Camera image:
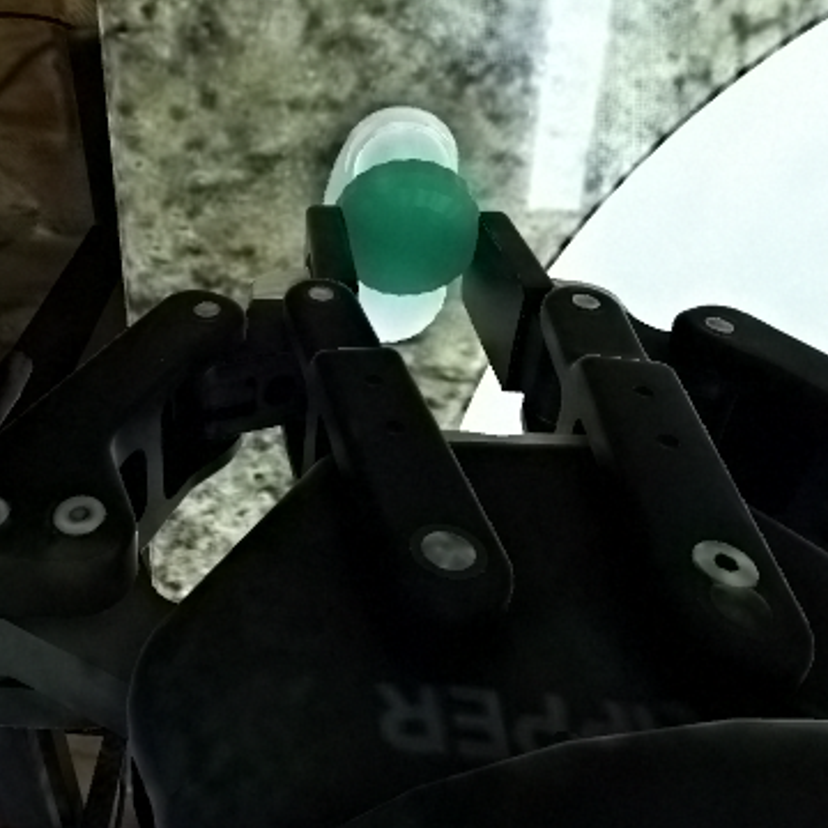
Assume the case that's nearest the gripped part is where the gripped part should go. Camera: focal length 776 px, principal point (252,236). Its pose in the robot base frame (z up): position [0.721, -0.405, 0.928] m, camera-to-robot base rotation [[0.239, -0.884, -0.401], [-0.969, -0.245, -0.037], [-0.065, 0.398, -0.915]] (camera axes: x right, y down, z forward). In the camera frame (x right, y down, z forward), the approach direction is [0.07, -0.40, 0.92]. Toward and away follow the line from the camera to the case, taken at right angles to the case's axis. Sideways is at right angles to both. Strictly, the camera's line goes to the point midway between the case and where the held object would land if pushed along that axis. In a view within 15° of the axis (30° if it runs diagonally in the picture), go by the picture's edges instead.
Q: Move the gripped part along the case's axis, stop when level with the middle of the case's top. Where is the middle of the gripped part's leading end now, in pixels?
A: (393,183)
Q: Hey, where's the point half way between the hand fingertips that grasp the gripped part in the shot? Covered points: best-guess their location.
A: (401,246)
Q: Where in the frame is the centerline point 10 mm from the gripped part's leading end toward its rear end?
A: (408,247)
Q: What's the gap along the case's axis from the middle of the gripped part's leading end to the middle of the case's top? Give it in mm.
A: 24.0 mm
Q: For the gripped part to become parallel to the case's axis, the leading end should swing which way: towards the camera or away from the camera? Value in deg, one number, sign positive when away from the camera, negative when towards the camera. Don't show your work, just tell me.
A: 12
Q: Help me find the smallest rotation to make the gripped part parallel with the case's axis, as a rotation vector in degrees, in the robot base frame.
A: [-2, 14, 0]
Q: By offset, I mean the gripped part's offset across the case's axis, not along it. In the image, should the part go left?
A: No
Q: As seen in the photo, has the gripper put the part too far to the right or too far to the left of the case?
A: It has put it too far to the left.
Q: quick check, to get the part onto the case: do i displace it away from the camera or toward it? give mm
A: toward the camera, 1.5 mm
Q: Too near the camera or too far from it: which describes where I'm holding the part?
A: Too far from it.
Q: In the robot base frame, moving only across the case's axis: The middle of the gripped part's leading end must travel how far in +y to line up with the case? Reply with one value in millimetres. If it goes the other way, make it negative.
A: -1.3
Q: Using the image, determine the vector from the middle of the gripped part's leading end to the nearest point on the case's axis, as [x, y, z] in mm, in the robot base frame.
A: [2.7, -1.3, 0.0]
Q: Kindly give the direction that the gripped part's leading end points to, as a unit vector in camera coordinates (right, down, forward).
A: [0.08, -0.60, 0.79]
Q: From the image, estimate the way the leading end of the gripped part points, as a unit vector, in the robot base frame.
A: [0.23, 0.04, -0.97]
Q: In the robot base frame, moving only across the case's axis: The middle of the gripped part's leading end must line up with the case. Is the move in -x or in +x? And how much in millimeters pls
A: 2.7 mm +x
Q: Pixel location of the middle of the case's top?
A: (402,174)
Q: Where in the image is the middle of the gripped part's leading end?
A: (404,219)
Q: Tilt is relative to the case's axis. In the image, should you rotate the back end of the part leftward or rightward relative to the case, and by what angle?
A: Rightward, 6°
